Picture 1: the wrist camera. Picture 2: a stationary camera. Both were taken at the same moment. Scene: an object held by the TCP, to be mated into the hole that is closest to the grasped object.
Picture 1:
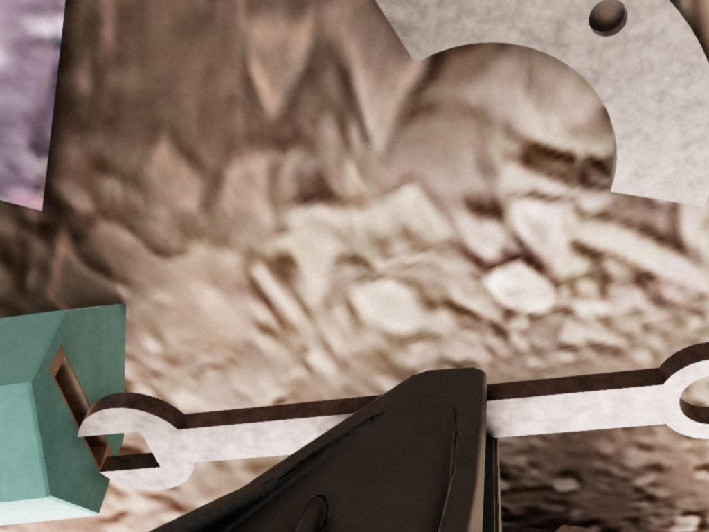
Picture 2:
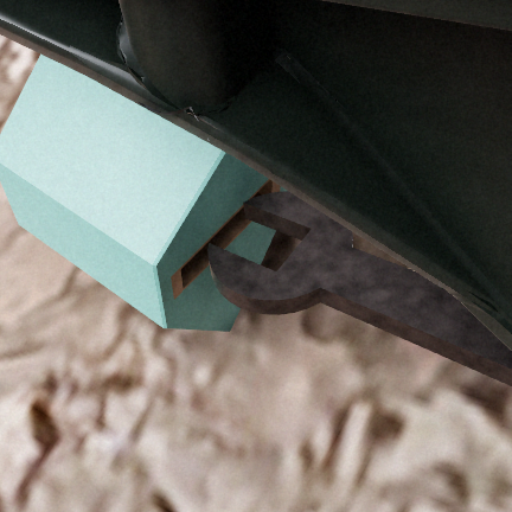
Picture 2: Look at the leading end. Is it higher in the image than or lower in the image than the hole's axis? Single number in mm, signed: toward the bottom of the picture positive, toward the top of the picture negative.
-0.4
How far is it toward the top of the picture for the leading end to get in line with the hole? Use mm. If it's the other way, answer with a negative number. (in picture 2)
-0.4
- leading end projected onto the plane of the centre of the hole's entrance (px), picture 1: [79, 448]
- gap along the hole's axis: 2.8 mm
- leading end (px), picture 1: [92, 447]
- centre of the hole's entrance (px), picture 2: [227, 233]
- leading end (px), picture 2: [227, 230]
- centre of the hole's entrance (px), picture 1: [82, 413]
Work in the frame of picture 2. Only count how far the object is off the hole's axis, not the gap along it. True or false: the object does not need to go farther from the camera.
False
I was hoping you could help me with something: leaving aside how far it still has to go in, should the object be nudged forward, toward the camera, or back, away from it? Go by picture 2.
back
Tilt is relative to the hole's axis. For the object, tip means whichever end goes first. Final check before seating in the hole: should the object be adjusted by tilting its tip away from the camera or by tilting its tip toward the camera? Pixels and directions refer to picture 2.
It should be adjusted by tilting its tip 3° toward the camera.
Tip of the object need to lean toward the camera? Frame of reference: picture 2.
Yes
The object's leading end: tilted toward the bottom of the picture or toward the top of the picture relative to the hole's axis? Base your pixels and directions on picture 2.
down
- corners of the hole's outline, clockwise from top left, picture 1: [65, 355], [107, 445], [99, 468], [55, 377]
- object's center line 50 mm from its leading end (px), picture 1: [335, 425]
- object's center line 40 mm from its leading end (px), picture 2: [456, 324]
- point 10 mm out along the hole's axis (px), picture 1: [130, 407]
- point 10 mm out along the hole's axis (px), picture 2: [271, 260]
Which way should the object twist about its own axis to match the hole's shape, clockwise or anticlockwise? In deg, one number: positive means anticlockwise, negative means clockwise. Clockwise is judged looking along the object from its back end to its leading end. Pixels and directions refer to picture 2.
0
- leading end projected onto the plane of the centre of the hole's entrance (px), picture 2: [215, 222]
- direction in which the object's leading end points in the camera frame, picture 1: [-0.96, 0.13, 0.24]
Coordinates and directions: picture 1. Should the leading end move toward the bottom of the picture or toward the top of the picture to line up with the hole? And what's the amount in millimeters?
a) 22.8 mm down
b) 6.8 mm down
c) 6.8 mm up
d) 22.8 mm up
c
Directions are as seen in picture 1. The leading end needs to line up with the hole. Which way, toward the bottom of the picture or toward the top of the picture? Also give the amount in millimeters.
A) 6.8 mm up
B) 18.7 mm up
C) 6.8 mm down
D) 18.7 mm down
A
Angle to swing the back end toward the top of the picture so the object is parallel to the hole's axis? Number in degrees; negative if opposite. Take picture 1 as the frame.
1
